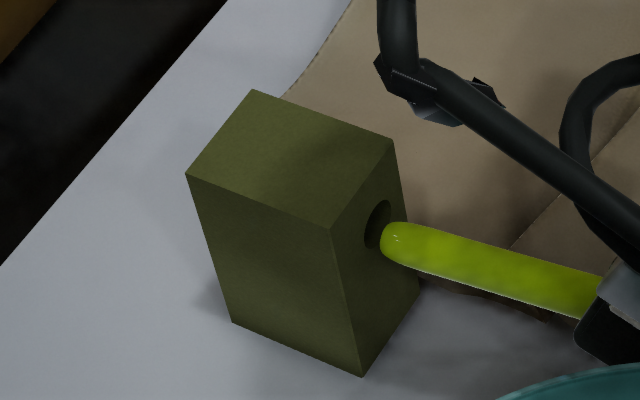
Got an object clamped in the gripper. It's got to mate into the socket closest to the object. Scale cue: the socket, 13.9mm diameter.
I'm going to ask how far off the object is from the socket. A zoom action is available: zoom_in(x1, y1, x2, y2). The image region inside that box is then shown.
zoom_in(310, 160, 540, 390)
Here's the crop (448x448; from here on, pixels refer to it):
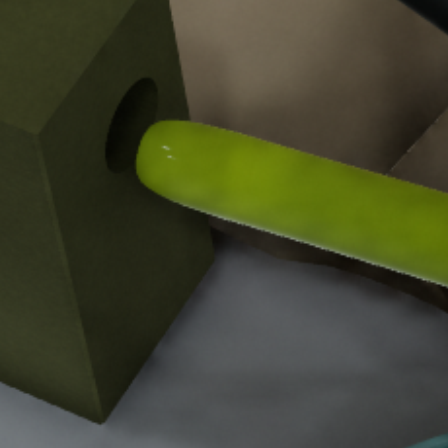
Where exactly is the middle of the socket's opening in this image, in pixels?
[131, 125]
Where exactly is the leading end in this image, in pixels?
[146, 150]
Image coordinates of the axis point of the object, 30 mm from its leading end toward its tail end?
[346, 209]
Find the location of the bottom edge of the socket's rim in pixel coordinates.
[113, 173]
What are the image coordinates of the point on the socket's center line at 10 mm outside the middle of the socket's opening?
[195, 149]
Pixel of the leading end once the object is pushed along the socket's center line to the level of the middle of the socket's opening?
[136, 146]
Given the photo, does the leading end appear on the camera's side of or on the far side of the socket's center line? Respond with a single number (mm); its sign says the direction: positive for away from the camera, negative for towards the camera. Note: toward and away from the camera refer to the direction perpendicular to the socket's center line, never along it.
+4.1
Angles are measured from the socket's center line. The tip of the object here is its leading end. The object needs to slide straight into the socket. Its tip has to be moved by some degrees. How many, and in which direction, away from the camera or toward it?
2 degrees, away from the camera.
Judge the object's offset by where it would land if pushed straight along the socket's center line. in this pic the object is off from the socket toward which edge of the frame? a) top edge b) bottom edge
b
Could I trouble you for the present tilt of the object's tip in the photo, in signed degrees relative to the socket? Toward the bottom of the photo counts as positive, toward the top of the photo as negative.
+5°
